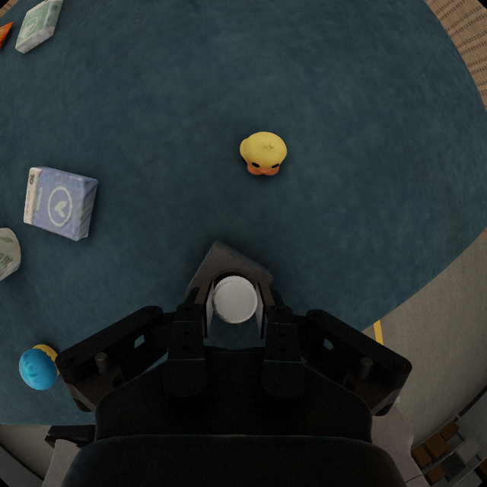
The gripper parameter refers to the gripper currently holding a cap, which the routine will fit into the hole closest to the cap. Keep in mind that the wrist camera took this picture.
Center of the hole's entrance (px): (232, 290)
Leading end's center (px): (234, 296)
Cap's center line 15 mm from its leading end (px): (234, 301)
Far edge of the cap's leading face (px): (236, 317)
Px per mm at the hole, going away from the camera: 1.2
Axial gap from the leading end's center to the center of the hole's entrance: 14 mm
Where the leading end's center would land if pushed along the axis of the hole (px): (233, 289)
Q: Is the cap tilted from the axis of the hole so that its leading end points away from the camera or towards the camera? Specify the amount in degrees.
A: Away, 13.3°
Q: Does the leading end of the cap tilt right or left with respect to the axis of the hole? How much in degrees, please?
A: Right, 1.2°
